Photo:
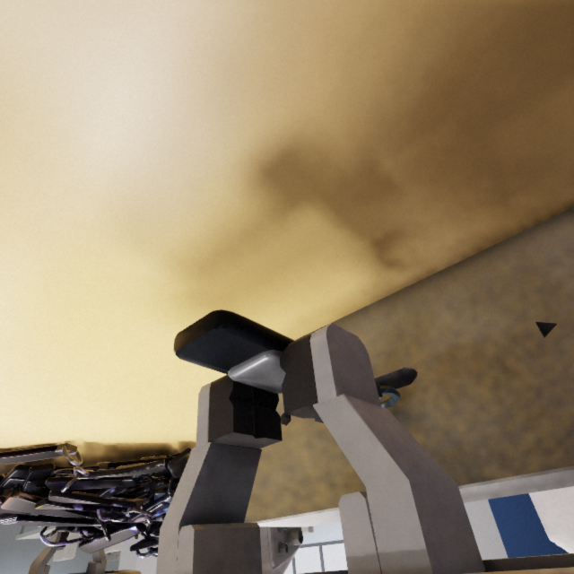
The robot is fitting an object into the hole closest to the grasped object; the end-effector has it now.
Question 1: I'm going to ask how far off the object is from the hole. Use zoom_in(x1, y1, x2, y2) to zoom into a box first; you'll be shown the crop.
zoom_in(310, 350, 460, 500)
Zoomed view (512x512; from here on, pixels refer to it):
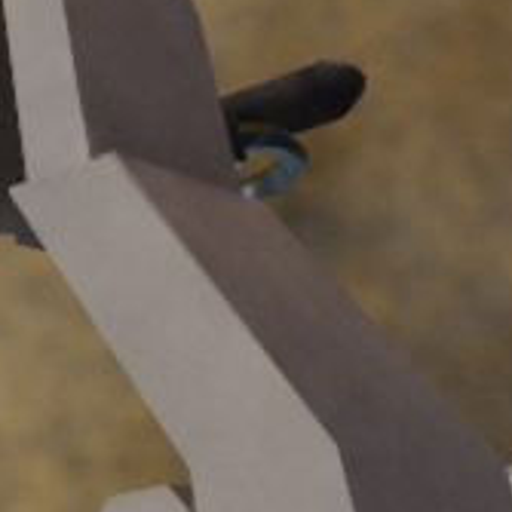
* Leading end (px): x=257, y=191
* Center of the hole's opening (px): x=278, y=108
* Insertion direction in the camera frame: [0.65, 0.41, 0.64]
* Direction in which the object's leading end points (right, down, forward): [0.65, 0.39, 0.65]
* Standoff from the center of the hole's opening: 2 mm
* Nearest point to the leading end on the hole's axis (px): x=268, y=103
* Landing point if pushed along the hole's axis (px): x=267, y=195

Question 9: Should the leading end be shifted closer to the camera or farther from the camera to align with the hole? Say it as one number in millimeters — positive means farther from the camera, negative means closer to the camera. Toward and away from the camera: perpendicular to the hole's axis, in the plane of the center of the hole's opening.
3

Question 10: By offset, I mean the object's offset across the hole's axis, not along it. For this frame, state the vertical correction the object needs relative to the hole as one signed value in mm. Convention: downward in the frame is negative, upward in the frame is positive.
+9 mm

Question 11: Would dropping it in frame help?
No
